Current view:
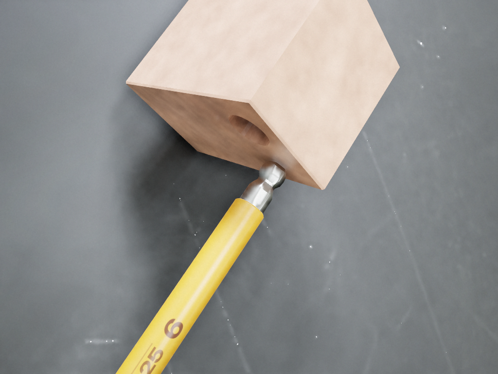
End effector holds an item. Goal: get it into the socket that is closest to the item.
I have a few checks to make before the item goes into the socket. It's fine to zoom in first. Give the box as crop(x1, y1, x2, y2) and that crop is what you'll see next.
crop(150, 50, 360, 260)
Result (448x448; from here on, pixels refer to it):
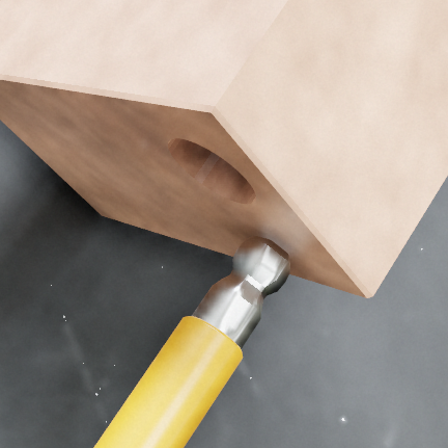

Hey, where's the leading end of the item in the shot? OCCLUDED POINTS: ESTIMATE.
(272, 248)

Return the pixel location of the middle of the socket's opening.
(211, 172)

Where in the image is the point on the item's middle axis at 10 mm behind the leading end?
(222, 323)

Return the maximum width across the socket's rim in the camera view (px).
105

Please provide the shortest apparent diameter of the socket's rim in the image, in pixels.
33

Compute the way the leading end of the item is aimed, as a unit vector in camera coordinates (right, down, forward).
[0.55, -0.80, 0.25]

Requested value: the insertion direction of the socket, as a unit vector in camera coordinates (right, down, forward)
[0.54, -0.81, 0.22]

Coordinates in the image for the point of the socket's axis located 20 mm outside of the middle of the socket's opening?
(99, 336)

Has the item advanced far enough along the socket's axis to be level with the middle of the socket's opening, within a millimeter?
yes

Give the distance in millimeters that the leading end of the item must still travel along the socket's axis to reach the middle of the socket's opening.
0.7 mm

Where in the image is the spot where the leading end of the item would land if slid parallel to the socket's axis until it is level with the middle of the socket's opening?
(276, 243)

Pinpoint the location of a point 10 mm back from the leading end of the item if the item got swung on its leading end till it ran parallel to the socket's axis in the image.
(223, 324)

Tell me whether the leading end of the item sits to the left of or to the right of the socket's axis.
right

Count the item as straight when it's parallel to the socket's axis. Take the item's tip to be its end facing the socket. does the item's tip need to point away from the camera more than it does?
no

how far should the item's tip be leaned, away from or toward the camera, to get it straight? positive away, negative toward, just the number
-2°

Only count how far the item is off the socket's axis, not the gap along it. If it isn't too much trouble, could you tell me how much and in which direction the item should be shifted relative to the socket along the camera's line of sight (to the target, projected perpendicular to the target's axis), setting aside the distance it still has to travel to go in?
8.2 mm toward the camera
